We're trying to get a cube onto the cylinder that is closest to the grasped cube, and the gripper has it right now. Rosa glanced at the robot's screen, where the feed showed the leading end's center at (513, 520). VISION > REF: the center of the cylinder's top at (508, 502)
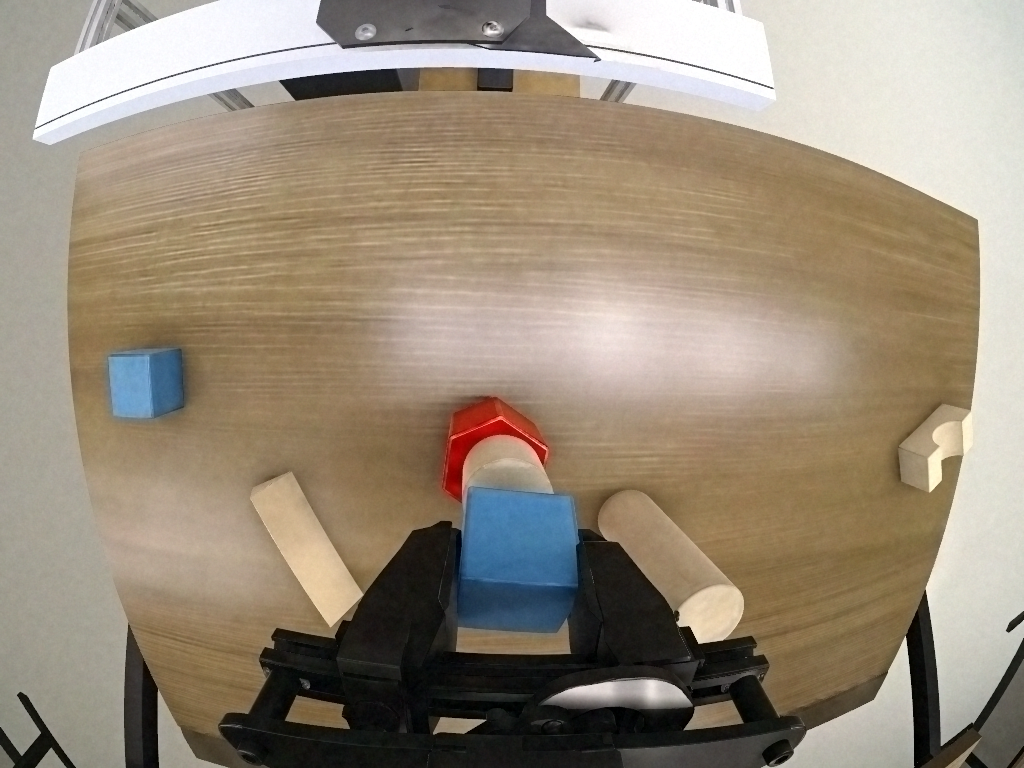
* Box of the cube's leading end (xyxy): [459, 483, 574, 551]
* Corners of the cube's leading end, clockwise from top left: (467, 483), (574, 494), (552, 551), (459, 542)
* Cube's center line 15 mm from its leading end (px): (513, 565)
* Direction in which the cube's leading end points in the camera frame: [0.00, -0.58, 0.81]
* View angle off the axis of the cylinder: 24°
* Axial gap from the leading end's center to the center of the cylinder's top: 14.3 mm
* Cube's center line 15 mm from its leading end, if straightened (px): (518, 545)
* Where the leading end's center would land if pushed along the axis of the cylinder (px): (509, 501)

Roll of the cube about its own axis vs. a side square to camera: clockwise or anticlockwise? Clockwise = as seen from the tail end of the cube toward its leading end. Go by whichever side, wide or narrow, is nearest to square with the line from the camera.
Clockwise

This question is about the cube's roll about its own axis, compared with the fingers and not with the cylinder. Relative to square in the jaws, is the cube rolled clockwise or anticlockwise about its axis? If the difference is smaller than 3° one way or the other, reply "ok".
Clockwise

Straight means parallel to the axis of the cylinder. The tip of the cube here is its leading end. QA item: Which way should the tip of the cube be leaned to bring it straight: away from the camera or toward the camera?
The tip should be leaned 26° away from the camera.

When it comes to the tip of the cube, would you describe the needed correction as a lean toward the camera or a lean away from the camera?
Away

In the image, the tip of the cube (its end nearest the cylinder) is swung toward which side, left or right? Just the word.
right

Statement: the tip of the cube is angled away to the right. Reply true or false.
true
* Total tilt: 27°
